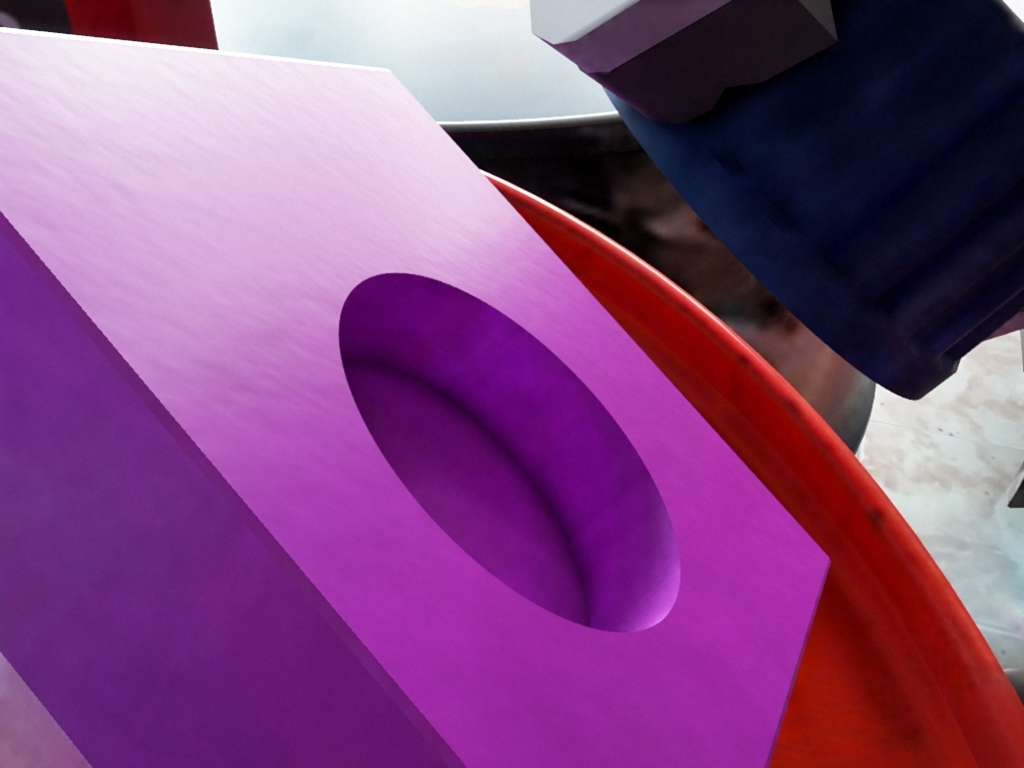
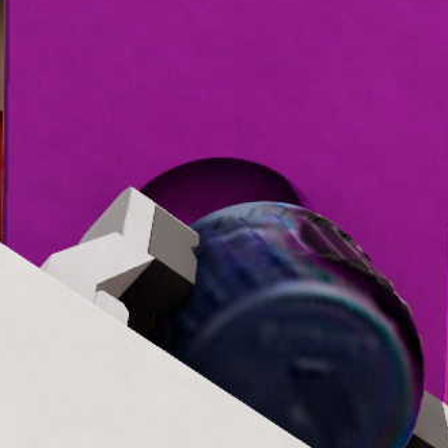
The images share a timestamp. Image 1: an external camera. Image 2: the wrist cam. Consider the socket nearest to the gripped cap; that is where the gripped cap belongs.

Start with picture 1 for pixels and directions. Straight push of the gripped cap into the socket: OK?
Yes. It's lined up and straight, so guide it straight in.
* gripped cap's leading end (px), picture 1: (760,211)
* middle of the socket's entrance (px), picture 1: (521,438)
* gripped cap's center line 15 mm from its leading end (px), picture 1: (879,103)
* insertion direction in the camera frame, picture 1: [-0.65, 0.63, 0.42]
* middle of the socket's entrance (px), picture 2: (217,274)
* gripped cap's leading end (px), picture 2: (257,332)
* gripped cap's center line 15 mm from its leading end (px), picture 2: (278,363)
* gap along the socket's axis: 36.9 mm
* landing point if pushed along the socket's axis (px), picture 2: (218,273)
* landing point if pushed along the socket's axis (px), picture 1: (520,435)
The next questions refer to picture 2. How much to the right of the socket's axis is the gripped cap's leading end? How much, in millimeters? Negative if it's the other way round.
+0.3
